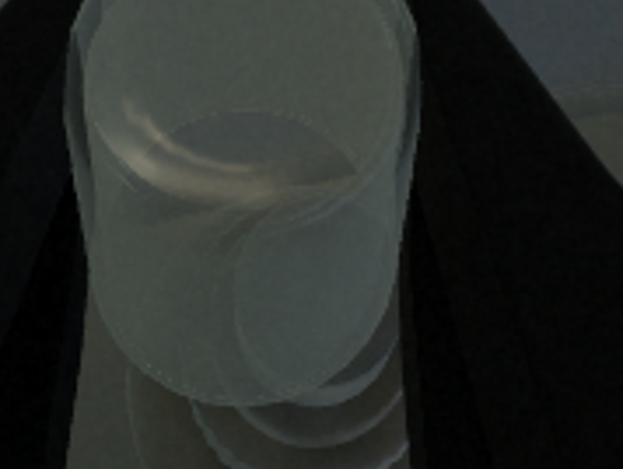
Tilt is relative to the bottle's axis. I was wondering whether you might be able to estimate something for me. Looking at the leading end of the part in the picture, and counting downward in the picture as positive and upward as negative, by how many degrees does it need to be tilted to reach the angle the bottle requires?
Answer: -11°

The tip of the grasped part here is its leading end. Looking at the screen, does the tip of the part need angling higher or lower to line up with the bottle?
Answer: Higher

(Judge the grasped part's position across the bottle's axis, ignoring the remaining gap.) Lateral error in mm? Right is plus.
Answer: -5.9 mm
